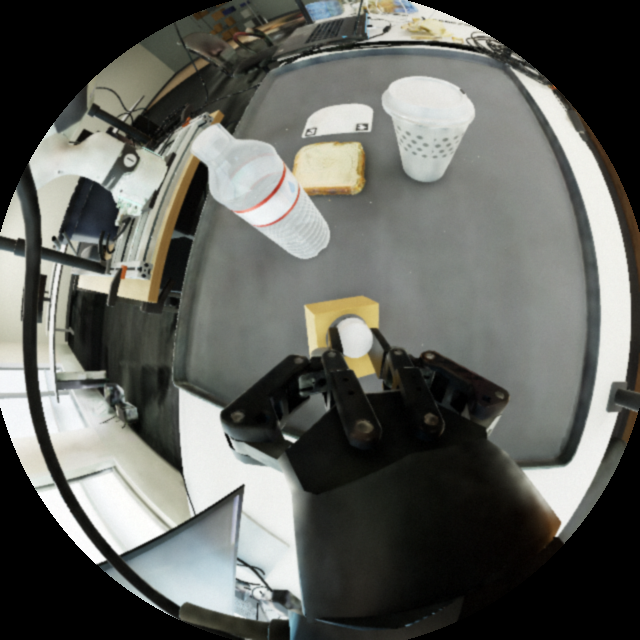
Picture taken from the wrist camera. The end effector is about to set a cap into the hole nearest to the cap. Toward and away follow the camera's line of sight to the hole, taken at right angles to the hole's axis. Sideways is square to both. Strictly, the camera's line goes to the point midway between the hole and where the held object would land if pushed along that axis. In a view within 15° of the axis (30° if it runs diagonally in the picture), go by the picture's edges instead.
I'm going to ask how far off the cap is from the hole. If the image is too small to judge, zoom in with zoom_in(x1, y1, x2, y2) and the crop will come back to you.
zoom_in(290, 270, 390, 370)
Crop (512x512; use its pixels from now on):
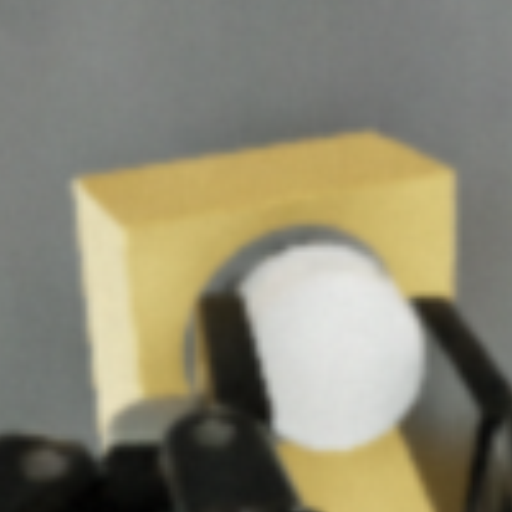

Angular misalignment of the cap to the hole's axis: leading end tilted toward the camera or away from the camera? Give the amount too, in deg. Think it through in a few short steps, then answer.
If it were straight, the cap would be seen about 34° from end-on
It's seen about 19° from end-on
Its tail end leans 34 - 19 = 15° toward the camera, so its leading end points away from the camera
Answer: 15° away

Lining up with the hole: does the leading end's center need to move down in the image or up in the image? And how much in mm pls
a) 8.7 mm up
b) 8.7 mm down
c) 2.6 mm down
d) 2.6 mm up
c

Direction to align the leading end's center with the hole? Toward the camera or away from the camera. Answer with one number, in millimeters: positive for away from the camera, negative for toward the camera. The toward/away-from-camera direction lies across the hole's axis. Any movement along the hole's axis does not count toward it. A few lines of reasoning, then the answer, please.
Leading end at (316, 333), hole at (295, 337)
Gap along the axis ≈ 14.4 mm
Pushed straight in, it lands at (277, 300)
Its miss has a component of 37.6 px toward the camera
Scale that way ≈ 5.25 px/mm
Offset = 37.6 / 5.25 = 7.2 mm
Answer: 7.2

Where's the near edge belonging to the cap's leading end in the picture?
(250, 273)

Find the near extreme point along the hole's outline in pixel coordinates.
(229, 280)

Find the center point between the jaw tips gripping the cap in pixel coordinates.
(318, 353)

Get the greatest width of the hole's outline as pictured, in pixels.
198

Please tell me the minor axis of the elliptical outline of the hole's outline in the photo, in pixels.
165

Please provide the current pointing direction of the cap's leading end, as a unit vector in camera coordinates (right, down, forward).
[-0.05, -0.20, 0.98]

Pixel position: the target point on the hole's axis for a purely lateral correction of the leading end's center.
(333, 372)

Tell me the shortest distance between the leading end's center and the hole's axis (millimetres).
7.6
